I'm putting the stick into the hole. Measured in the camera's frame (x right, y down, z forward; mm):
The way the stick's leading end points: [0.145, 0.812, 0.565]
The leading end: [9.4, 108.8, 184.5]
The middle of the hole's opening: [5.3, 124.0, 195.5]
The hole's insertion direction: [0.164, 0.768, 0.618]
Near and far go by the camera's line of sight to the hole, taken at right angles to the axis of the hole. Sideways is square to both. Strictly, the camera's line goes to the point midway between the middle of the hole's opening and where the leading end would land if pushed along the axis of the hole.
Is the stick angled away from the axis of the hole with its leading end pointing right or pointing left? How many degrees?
left, 2°
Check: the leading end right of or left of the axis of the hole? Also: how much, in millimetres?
right, 7.0 mm
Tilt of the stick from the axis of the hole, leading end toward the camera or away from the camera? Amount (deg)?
toward, 3°
